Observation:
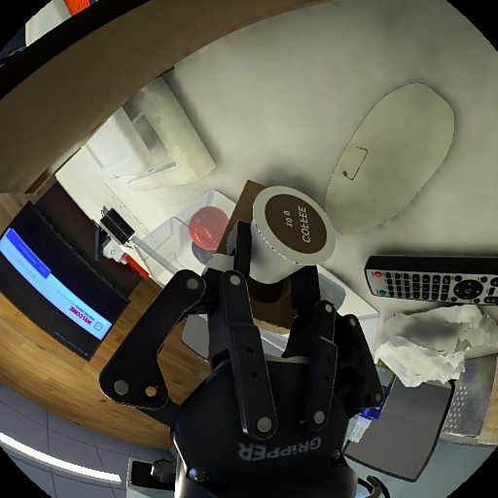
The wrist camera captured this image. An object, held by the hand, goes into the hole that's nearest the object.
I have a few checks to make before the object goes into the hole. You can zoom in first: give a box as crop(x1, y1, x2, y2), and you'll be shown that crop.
crop(200, 200, 320, 320)
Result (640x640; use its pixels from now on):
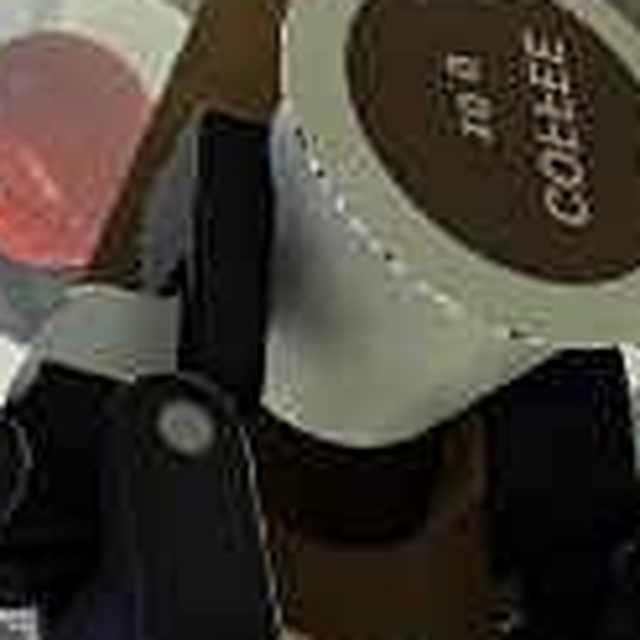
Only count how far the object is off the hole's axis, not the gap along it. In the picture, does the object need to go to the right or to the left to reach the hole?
It needs to go to the right.
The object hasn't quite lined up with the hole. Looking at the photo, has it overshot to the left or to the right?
It has overshot to the left.
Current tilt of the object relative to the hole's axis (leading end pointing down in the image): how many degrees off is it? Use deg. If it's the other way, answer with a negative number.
6
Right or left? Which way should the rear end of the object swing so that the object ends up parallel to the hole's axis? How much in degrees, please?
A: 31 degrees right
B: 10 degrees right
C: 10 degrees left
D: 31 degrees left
C
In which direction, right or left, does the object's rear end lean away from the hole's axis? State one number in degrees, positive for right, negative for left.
10
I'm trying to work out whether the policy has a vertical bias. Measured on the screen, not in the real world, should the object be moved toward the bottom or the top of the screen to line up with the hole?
Bottom
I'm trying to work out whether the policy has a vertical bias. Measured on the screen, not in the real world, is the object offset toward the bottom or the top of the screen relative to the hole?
Top
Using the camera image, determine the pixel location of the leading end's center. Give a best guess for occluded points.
[341, 313]
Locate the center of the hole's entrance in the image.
[356, 389]
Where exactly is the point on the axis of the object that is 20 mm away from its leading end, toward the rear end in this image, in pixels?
[411, 236]
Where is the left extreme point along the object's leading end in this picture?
[204, 291]
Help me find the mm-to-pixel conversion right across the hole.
7.3
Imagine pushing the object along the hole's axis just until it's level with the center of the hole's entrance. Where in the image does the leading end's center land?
[326, 334]
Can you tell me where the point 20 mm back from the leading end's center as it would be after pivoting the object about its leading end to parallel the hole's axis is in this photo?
[385, 249]
